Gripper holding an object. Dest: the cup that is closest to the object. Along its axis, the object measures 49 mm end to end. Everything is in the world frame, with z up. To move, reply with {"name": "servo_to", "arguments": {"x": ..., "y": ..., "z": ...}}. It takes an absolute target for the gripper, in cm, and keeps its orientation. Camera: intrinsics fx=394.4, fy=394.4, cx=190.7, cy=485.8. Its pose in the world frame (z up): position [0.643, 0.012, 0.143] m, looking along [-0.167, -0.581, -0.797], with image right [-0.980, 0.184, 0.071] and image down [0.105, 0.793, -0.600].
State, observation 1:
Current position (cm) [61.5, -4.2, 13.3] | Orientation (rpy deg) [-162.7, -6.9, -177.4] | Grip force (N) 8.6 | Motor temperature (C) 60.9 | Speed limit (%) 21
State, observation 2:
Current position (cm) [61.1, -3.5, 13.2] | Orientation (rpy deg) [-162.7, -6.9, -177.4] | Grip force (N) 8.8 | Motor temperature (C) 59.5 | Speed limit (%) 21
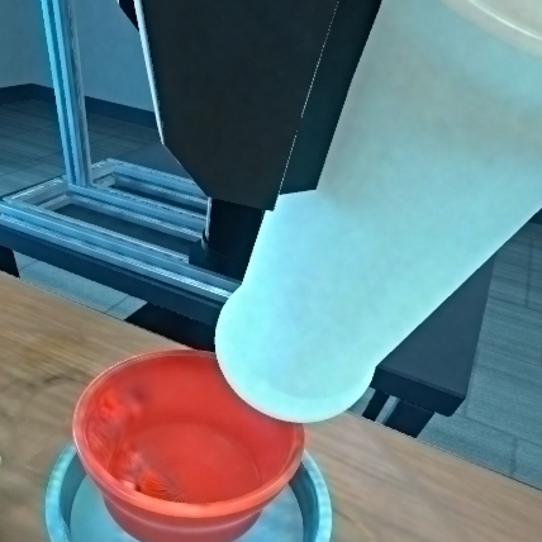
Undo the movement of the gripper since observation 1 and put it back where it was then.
{"name": "servo_to", "arguments": {"x": 61.5, "y": -4.2, "z": 13.3}}
